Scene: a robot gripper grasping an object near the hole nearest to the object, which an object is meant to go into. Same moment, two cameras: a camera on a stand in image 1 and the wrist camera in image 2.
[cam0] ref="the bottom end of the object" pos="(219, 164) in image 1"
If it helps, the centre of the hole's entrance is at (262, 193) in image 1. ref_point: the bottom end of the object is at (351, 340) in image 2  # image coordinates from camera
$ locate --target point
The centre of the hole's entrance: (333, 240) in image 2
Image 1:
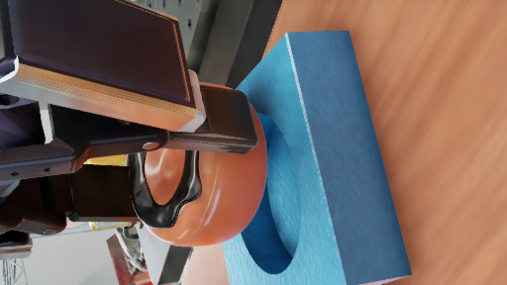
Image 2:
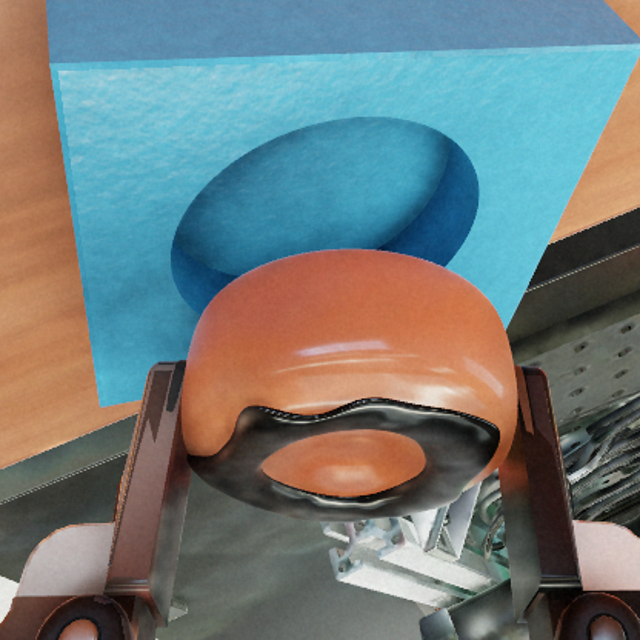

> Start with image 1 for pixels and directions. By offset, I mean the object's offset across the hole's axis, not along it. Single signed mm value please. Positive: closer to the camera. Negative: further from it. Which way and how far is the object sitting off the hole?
-5
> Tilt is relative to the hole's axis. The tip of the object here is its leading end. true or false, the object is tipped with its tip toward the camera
false
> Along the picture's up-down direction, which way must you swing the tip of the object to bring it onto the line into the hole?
Upward
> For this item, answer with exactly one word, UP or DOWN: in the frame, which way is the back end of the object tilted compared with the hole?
UP
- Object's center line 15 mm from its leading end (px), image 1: (186, 163)
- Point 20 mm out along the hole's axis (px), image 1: (213, 199)
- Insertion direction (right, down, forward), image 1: [0.91, -0.08, 0.41]
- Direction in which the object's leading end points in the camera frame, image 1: [0.77, 0.05, 0.64]
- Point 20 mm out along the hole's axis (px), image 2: (365, 323)
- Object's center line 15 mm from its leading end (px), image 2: (351, 410)
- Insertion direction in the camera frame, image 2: [-0.33, -0.69, 0.64]
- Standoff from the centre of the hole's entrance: 14 mm
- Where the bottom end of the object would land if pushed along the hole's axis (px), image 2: (331, 283)
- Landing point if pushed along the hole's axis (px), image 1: (254, 160)
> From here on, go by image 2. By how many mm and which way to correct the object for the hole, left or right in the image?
3 mm right
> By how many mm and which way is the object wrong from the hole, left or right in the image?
3 mm left
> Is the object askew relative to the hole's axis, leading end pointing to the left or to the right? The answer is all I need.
Right
